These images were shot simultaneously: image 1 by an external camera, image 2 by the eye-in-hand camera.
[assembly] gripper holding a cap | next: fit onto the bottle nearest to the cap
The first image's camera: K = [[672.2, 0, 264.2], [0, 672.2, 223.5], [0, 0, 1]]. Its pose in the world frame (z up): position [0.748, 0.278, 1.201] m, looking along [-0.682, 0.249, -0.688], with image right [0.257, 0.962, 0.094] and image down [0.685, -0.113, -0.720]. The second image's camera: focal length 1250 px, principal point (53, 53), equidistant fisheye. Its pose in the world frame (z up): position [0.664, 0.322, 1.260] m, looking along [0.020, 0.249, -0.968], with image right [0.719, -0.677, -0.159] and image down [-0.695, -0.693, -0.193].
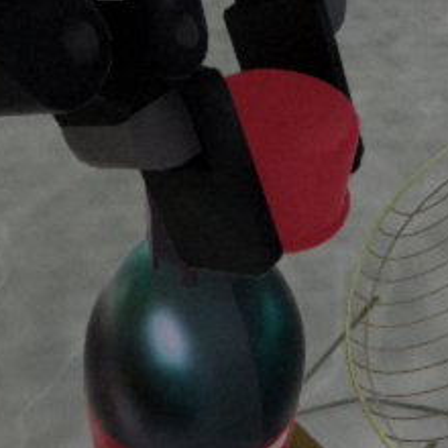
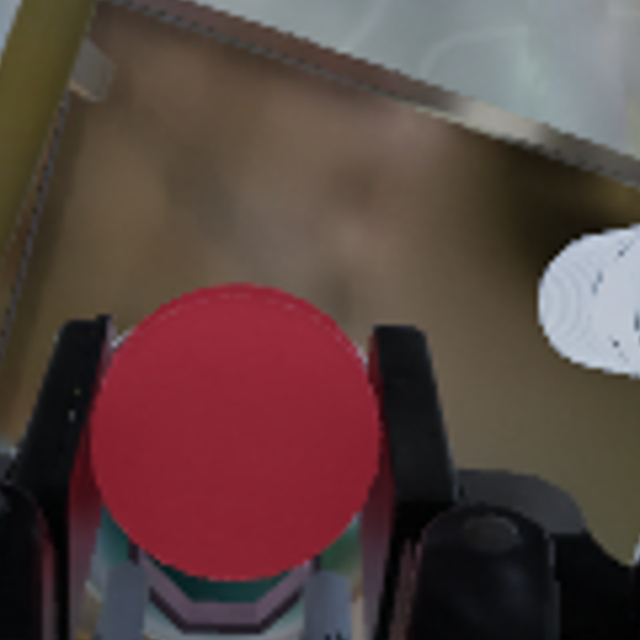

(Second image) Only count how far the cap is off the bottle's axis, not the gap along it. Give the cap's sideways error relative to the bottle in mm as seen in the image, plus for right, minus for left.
+1.2 mm

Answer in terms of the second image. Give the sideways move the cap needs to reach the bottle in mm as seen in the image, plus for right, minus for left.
-1.2 mm

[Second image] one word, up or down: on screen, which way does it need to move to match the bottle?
down

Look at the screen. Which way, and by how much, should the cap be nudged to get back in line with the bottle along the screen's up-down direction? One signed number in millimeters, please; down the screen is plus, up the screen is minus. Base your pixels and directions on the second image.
+16.0 mm

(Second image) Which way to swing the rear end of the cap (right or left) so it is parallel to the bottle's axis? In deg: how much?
1° left
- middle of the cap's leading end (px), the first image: (268, 195)
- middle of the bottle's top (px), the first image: (203, 191)
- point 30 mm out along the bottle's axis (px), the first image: (207, 70)
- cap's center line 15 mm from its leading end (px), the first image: (276, 136)
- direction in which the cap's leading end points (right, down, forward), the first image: [-0.09, 0.71, 0.70]
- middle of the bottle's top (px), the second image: (226, 542)
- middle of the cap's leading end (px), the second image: (236, 422)
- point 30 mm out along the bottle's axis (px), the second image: (219, 598)
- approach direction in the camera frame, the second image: [0.16, 0.19, 0.97]
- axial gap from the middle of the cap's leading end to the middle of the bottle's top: 0.0076 m
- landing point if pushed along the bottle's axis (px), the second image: (237, 416)
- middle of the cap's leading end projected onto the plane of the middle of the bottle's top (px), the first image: (264, 223)
